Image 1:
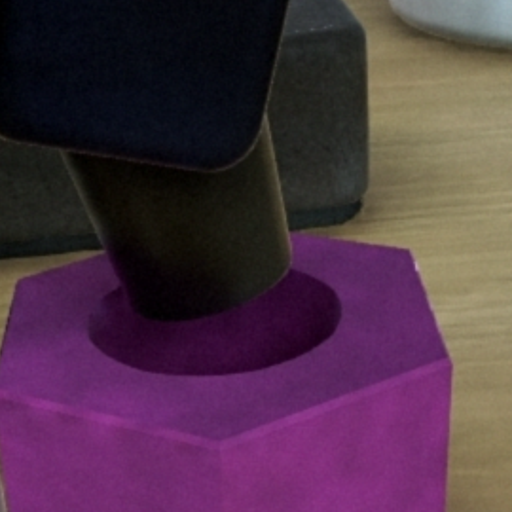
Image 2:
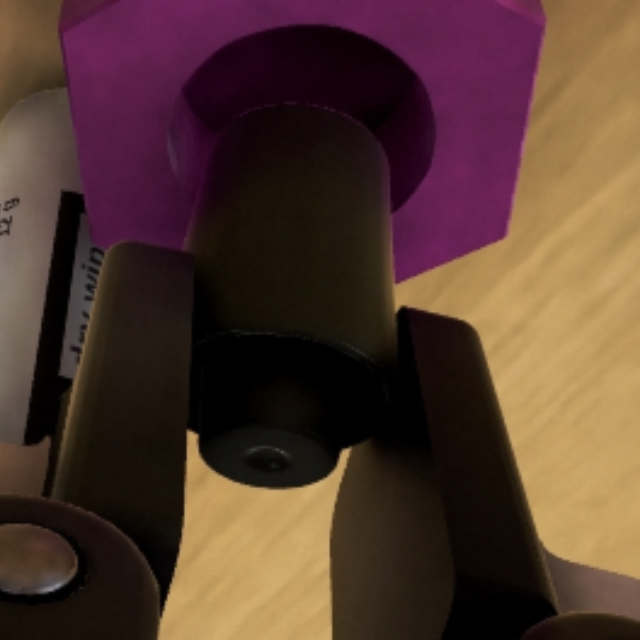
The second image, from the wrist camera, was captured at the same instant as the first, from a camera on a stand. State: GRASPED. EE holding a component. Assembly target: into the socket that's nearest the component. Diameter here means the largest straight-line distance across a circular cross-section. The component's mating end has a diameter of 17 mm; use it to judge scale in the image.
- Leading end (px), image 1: (210, 279)
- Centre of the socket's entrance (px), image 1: (213, 314)
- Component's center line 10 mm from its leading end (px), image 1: (178, 176)
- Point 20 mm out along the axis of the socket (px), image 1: (199, 94)
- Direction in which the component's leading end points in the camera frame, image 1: [0.33, 0.80, 0.51]
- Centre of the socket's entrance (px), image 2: (301, 144)
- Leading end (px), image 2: (298, 166)
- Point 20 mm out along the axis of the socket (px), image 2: (311, 307)
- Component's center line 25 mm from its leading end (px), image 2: (271, 427)
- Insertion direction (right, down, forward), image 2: [-0.03, -0.74, 0.67]
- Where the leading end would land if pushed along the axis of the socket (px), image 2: (297, 142)
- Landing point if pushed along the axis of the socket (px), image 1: (212, 312)
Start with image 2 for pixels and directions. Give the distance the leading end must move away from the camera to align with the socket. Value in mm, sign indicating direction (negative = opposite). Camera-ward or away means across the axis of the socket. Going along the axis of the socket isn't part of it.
0.2
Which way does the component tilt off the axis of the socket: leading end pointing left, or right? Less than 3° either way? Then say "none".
Right
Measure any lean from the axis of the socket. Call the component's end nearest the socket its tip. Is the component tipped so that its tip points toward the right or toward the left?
Its tip points toward the right.
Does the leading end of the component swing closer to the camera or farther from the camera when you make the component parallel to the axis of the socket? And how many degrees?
Farther, 10.6°
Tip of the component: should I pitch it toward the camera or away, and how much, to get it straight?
Away, 10.6°
